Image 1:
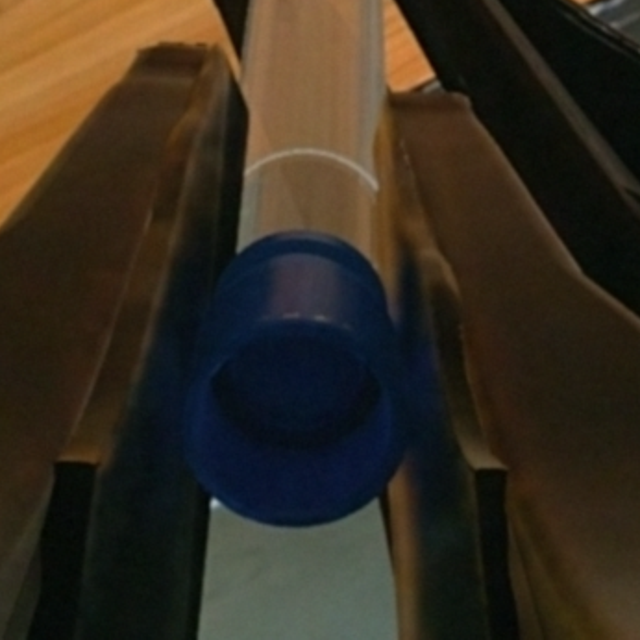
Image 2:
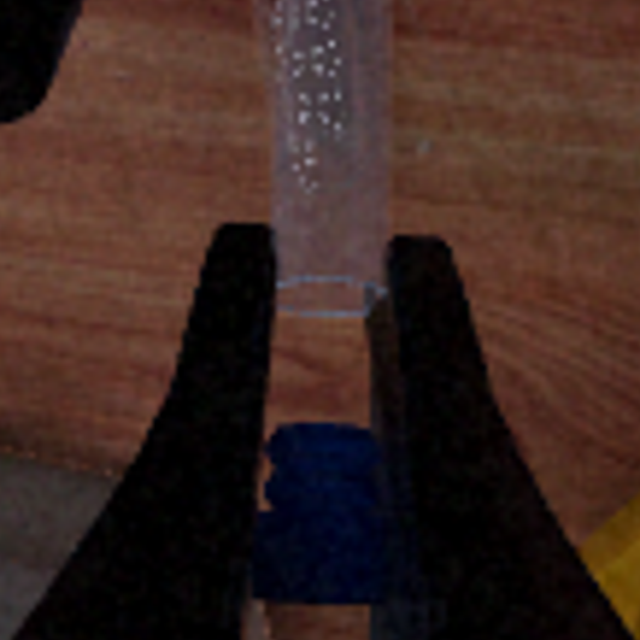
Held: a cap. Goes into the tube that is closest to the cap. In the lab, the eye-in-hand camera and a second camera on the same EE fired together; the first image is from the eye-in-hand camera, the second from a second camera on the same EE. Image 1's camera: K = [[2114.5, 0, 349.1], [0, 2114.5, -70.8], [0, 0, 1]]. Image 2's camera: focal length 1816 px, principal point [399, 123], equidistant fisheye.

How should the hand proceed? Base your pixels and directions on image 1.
Tilt the cap's tail end 6° away from the camera, pivoting on its leading end. Shift the cap 2 mm away from the camera. Then guide it straight in.

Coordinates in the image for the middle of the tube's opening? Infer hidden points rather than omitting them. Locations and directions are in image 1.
[304, 227]

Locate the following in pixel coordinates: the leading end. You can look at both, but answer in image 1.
[301, 300]

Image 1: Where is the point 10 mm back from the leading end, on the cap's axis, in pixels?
[297, 372]

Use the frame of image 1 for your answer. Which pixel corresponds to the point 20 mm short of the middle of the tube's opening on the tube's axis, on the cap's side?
[296, 386]

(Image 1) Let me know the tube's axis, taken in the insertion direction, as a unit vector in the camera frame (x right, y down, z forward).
[0.01, -0.35, 0.94]

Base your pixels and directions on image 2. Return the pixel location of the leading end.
[323, 429]

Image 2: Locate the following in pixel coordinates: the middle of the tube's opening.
[327, 298]

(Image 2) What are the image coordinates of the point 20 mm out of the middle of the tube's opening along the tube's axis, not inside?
[323, 500]

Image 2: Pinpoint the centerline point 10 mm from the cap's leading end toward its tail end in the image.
[319, 532]

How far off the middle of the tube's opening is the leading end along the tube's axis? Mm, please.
13 mm

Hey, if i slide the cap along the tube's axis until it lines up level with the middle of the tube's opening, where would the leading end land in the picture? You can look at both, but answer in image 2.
[326, 303]

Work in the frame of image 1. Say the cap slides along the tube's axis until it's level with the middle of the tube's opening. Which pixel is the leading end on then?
[306, 206]
